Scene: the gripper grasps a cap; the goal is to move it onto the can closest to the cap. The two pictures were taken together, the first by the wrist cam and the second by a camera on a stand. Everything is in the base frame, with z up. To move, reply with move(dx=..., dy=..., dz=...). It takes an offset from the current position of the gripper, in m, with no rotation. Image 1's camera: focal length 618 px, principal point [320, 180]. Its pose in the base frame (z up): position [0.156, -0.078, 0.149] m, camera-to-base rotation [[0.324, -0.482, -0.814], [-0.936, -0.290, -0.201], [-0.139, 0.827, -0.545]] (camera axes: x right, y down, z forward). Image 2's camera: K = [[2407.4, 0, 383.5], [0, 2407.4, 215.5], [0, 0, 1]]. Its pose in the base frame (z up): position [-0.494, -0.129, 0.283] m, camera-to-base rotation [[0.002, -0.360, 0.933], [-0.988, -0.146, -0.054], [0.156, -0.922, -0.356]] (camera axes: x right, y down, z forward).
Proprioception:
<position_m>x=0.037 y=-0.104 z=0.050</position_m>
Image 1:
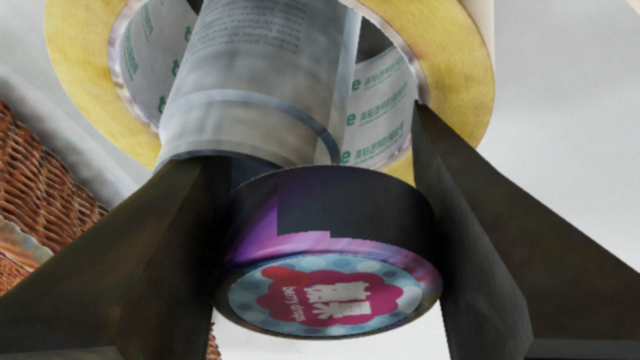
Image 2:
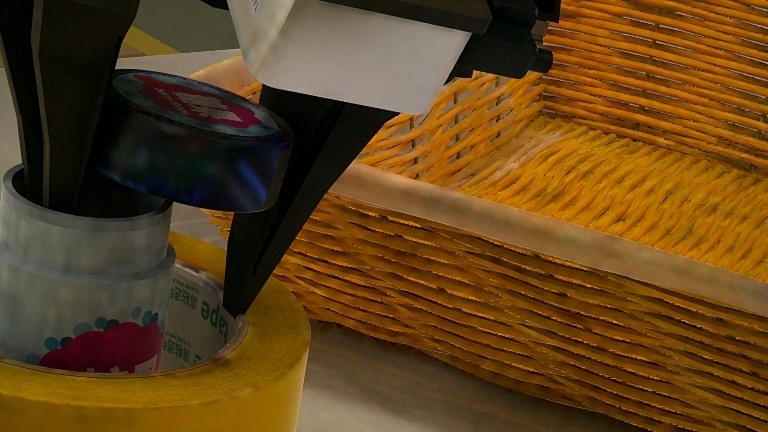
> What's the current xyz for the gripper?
x=0.037 y=-0.104 z=0.050

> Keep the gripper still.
move(dx=0.000, dy=0.000, dz=0.000)

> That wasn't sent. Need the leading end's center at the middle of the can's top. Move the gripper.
move(dx=-0.007, dy=0.019, dz=-0.005)
